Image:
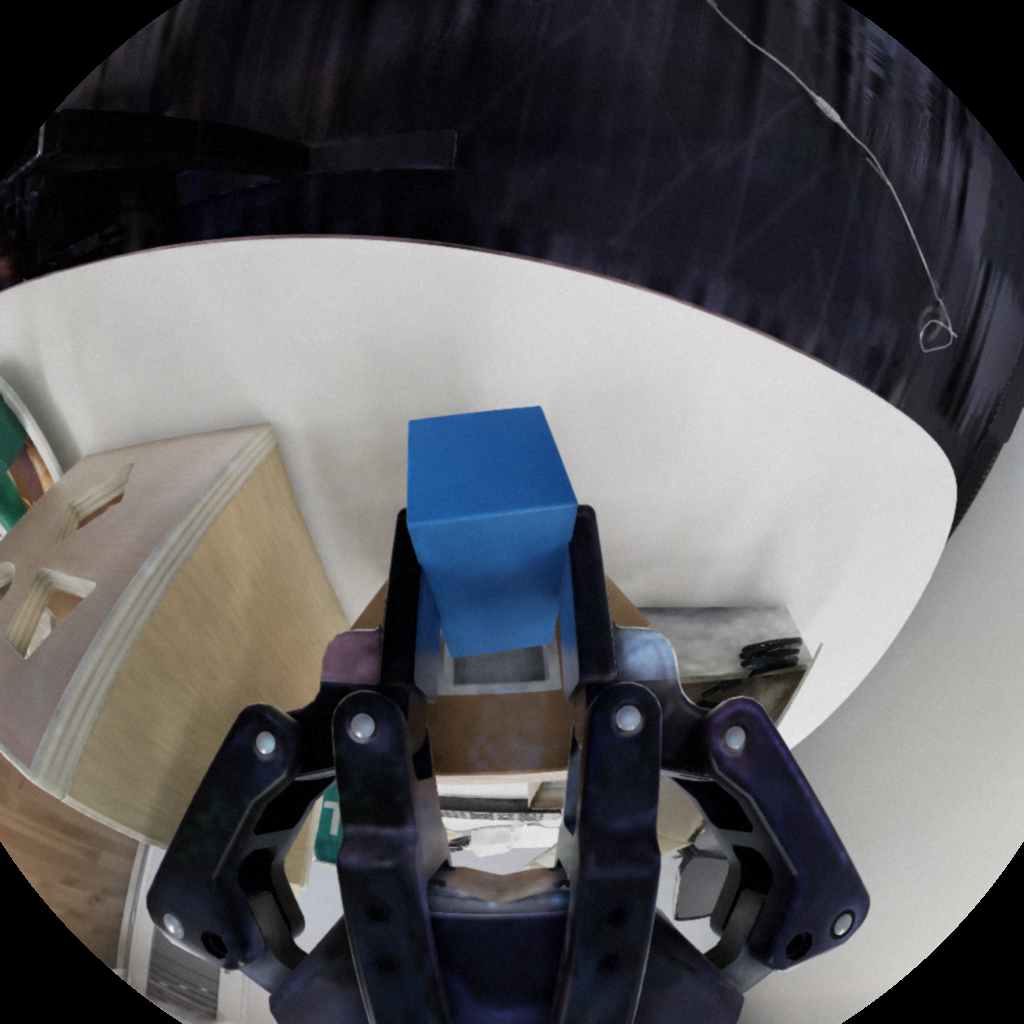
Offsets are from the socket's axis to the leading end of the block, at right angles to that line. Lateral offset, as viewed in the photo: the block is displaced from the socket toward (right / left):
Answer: Right

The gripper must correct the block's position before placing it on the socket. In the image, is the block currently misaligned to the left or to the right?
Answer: To the right

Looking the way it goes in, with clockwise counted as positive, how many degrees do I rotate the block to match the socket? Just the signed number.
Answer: +7

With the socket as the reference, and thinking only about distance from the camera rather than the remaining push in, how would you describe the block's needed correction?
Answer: Closer to the camera

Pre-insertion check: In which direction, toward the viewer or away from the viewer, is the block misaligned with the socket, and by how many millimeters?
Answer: Away from the viewer, 6.3 mm

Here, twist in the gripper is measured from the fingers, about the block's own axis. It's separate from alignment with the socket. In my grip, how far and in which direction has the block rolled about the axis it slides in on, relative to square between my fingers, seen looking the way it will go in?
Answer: 9° counterclockwise

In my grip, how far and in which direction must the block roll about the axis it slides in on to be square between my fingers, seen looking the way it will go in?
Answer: 9° clockwise
